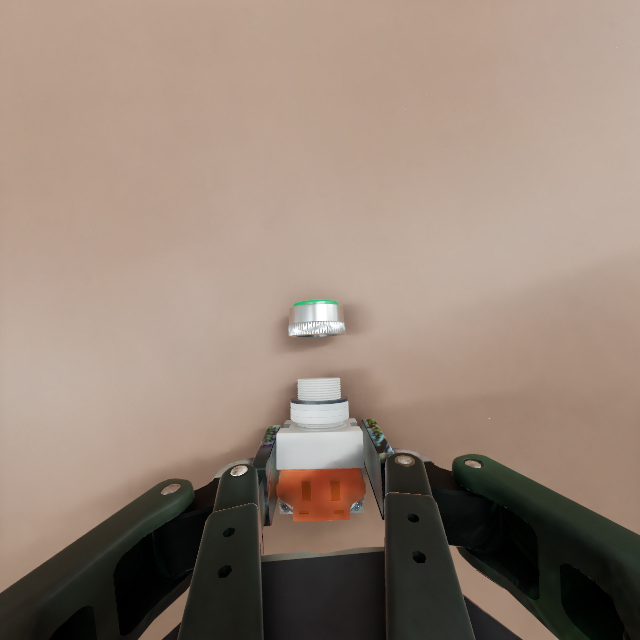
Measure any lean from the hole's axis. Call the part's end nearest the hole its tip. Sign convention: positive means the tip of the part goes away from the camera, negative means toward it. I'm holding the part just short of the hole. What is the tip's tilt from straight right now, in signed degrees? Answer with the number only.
4
